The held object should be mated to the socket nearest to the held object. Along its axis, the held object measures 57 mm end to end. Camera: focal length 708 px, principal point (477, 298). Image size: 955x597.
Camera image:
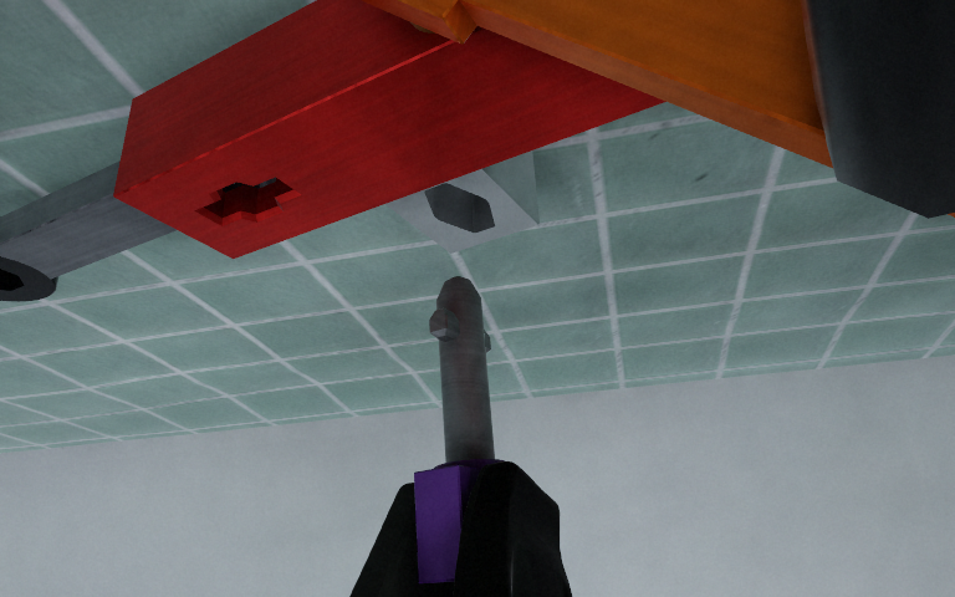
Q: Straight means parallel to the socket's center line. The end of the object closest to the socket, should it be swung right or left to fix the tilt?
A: It should be swung right.
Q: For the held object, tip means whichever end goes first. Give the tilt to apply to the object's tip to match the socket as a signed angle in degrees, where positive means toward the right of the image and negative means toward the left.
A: +2°
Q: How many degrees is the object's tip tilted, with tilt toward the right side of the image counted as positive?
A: -2°
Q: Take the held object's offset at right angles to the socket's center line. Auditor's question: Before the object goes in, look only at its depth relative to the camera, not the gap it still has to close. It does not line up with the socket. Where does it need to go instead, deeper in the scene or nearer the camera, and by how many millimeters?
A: Deeper in the scene, 2 mm
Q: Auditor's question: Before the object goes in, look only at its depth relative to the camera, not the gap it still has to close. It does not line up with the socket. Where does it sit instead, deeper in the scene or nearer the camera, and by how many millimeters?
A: Nearer the camera, 2 mm
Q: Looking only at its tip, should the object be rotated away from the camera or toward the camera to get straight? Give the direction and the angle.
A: Away from the camera, 3°
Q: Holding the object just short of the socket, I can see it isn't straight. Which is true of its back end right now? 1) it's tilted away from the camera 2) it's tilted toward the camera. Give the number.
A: 1
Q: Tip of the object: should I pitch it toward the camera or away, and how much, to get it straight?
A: Away, 3°
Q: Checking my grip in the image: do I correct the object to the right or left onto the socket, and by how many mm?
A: Right, 1 mm
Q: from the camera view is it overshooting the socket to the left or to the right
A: to the left
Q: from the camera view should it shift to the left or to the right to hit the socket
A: to the right
